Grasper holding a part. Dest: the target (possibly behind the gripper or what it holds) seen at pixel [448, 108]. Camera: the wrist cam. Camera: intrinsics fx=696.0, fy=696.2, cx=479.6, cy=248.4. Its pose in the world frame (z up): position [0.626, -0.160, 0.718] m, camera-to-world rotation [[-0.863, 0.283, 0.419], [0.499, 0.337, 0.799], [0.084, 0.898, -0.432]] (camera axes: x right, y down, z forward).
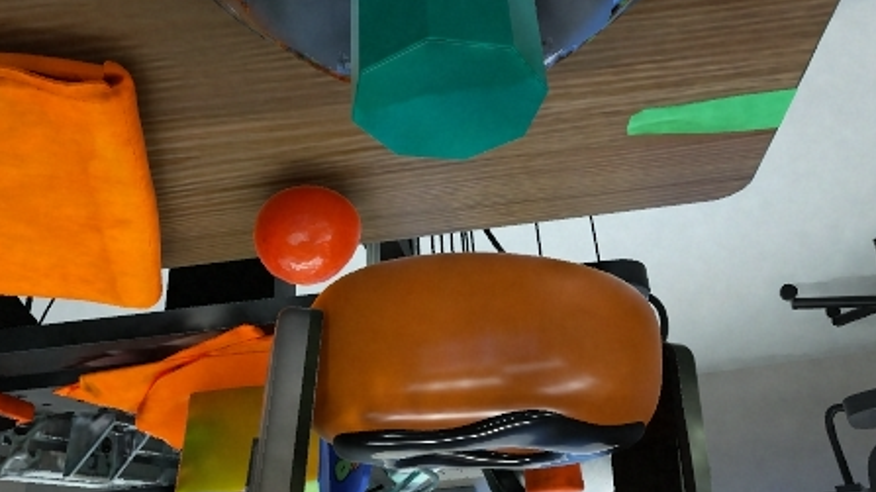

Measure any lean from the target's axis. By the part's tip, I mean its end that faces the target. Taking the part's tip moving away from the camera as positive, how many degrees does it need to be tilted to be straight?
4°
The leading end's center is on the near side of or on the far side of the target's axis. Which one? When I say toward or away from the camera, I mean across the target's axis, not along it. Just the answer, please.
far side
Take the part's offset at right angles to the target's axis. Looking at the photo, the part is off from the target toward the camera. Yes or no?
No
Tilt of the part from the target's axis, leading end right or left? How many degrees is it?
right, 6°
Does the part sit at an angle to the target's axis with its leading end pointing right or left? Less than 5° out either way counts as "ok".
right
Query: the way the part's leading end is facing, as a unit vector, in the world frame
[-0.13, -0.01, -0.99]
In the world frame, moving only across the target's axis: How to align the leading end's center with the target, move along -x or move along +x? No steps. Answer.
+x
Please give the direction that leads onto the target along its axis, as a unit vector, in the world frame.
[0.00, 0.00, -1.00]
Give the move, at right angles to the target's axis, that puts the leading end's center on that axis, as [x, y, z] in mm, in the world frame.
[1.0, -5.2, 0.0]
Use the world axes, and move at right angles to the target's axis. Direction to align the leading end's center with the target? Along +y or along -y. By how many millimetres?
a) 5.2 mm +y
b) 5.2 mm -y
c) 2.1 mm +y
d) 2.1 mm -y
b
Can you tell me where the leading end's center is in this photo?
(482, 299)
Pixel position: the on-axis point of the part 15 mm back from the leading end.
(481, 382)
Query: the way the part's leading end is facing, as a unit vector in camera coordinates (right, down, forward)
[0.02, -0.93, 0.37]
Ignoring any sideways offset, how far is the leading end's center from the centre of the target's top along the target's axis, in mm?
40.0 mm
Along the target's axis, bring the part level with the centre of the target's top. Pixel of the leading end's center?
(466, 118)
